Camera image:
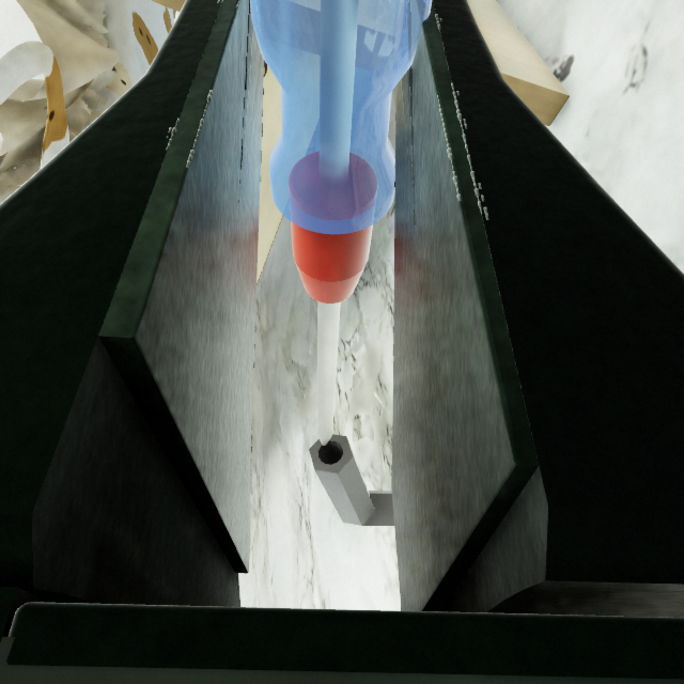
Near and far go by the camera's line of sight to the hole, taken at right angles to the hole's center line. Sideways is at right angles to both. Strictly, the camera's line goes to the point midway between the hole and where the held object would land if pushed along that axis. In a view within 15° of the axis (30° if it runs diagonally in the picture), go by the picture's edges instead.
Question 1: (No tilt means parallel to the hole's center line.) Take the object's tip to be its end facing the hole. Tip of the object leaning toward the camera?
No
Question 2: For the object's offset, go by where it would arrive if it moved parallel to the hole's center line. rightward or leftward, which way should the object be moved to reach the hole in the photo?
rightward
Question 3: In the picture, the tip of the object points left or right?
left
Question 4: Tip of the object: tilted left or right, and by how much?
Left by 10°
